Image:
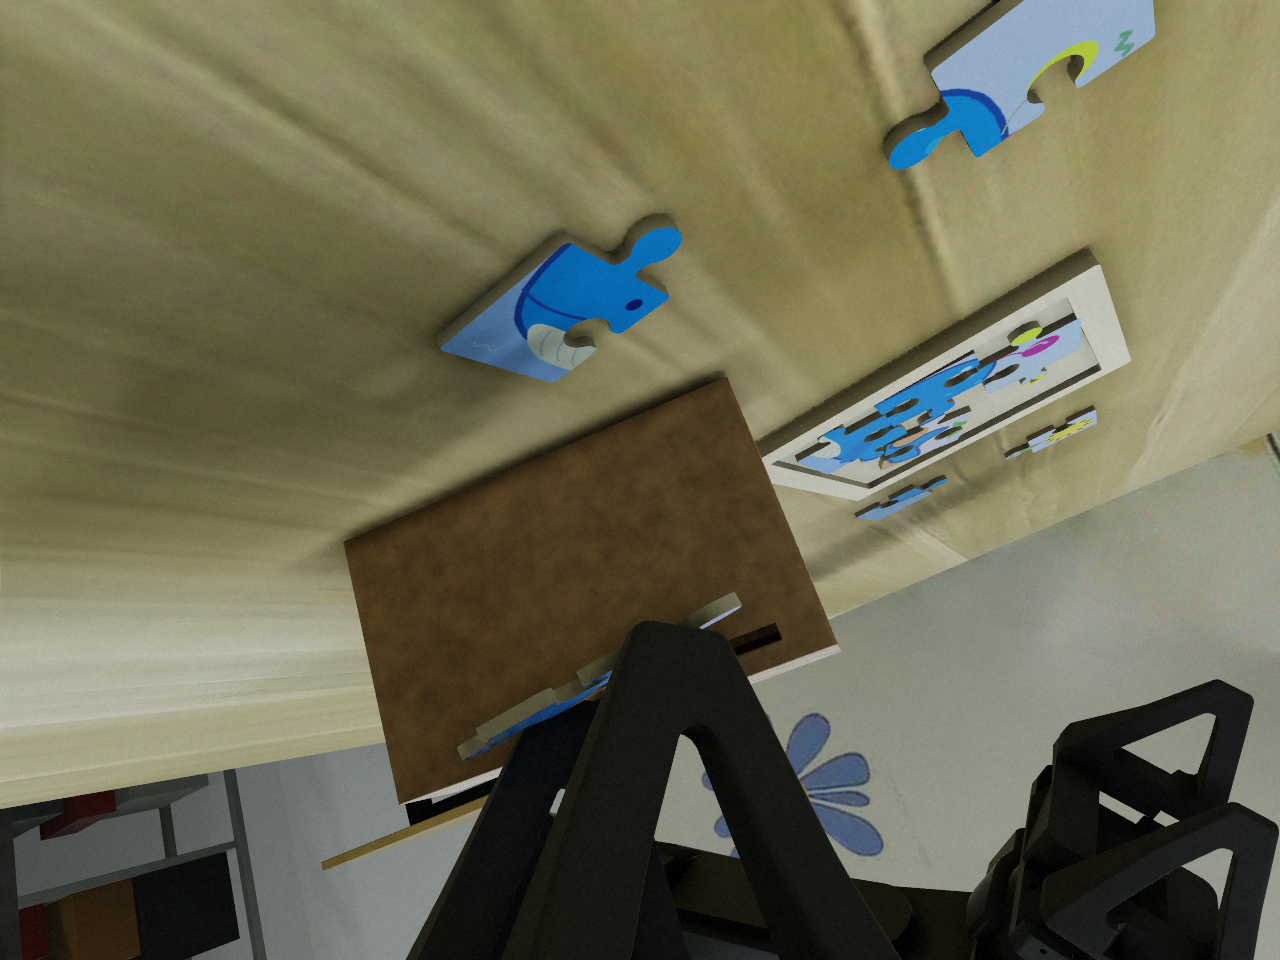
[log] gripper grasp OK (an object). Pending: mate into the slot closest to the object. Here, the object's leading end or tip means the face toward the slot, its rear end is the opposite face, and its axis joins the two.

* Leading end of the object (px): [623, 670]
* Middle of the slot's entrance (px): [659, 675]
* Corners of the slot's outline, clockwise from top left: [544, 709], [775, 622], [782, 639], [549, 725]
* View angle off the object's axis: 17°
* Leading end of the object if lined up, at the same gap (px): [620, 670]
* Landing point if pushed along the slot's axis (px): [662, 675]

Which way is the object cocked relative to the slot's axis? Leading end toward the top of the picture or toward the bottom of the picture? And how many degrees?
Up, 6°

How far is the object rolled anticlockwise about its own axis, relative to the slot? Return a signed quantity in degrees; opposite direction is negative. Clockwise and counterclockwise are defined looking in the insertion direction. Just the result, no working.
8
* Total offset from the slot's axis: 1 mm
